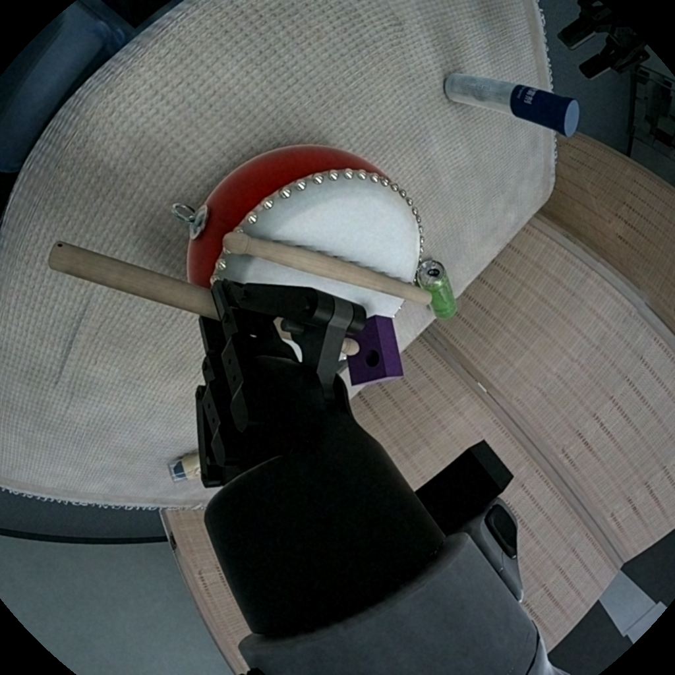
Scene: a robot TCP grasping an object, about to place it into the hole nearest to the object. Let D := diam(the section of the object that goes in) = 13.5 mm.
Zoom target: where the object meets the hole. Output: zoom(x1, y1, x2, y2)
zoom(310, 300, 410, 400)
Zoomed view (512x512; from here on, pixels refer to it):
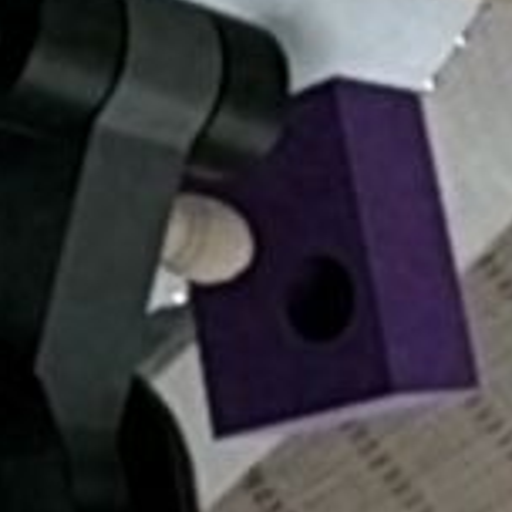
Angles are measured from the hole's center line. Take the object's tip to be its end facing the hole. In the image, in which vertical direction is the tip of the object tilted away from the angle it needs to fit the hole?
Down
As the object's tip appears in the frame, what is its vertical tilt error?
Tip tilted down
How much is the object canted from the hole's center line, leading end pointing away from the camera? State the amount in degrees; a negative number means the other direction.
-5.2
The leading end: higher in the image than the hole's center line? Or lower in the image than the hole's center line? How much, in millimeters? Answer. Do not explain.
7.5 mm higher
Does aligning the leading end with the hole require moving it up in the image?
No
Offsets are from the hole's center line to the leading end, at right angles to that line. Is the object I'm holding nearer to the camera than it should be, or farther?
It's farther than it should be.
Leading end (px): (241, 252)
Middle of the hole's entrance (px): (318, 298)
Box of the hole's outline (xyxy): [285, 254, 354, 342]
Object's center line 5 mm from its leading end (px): (219, 245)
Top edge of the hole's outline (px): (320, 253)
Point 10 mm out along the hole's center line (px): (281, 297)
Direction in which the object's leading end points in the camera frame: [0.76, 0.24, 0.61]
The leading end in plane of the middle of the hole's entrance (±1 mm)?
No
